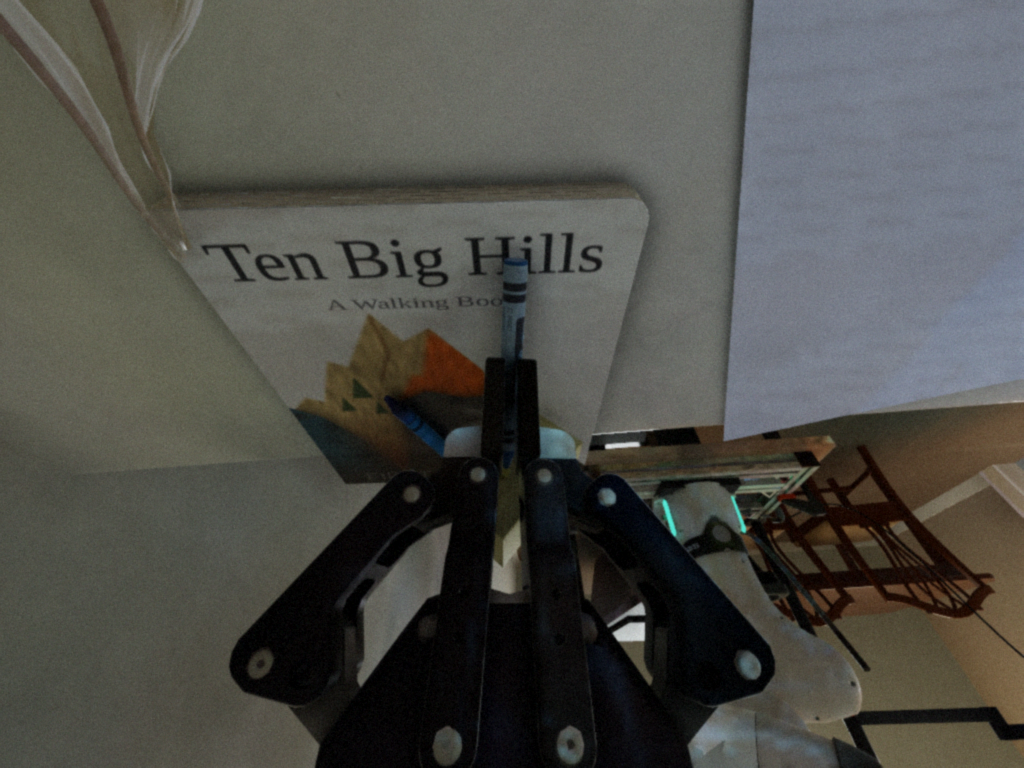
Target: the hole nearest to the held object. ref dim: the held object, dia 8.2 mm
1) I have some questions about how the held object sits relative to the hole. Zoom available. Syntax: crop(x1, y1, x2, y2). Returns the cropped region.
crop(450, 410, 550, 510)
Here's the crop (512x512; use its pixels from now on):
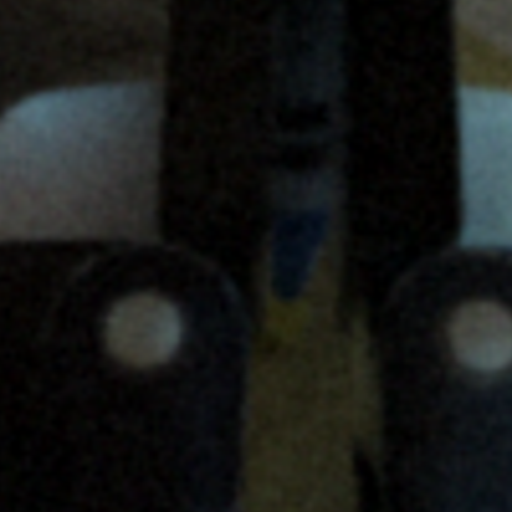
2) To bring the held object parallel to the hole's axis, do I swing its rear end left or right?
left
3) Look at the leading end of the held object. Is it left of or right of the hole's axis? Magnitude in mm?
3.4 mm right
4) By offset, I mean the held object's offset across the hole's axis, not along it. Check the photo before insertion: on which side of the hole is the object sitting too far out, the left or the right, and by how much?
The right, 3.4 mm
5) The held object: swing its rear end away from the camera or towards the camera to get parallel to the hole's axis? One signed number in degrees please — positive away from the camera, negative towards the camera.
-18.7
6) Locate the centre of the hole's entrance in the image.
x=250, y=307
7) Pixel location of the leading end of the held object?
x=288, y=296
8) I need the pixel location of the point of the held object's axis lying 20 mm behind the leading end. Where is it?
x=296, y=113
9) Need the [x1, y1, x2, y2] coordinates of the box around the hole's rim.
[194, 258, 306, 359]
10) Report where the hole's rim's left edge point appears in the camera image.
x=194, y=308
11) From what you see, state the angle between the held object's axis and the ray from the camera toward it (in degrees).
48.0
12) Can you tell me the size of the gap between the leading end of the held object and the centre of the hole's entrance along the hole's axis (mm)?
2.9
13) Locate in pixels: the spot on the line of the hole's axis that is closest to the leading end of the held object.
x=250, y=291
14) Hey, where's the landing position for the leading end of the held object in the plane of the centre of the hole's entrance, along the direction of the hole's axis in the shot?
x=288, y=312
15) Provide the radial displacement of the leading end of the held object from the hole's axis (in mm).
3.4
